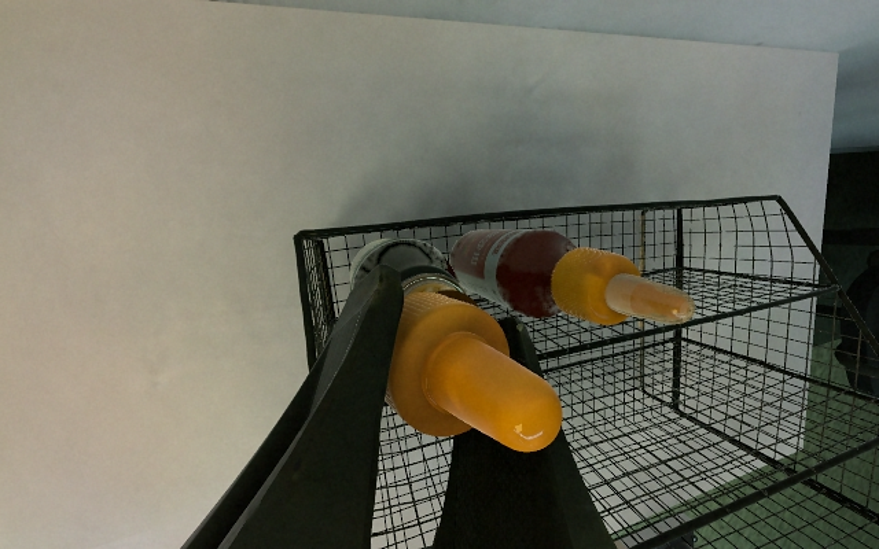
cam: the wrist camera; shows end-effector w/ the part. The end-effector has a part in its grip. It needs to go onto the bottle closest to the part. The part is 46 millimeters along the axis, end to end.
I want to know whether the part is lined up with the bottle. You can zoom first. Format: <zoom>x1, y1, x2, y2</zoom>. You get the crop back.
<zoom>260, 179, 630, 549</zoom>
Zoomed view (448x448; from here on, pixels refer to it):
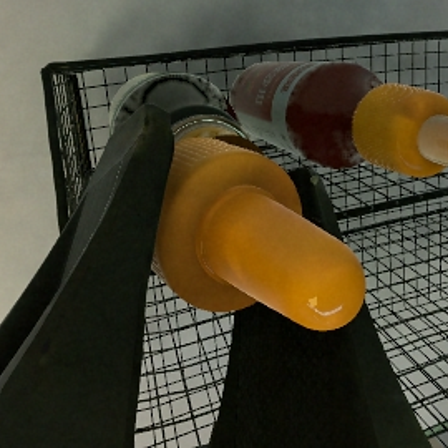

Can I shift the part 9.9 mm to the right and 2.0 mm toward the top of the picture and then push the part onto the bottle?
No. Tilt the part's rear end 9° to the left and 4° toward the bottom of the picture, pivoting on its leading end. Then make that move, and push it straight on.

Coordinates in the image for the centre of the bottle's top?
(225, 183)

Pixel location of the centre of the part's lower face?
(196, 207)

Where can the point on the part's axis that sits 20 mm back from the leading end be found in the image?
(238, 236)

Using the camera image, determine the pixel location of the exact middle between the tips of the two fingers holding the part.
(218, 155)

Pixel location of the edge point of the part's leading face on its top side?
(194, 137)

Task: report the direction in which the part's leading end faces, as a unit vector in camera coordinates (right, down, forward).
[-0.43, -0.04, 0.90]

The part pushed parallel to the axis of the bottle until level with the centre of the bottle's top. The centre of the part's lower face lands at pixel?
(188, 194)

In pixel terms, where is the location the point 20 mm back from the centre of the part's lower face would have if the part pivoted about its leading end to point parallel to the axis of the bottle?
(222, 246)
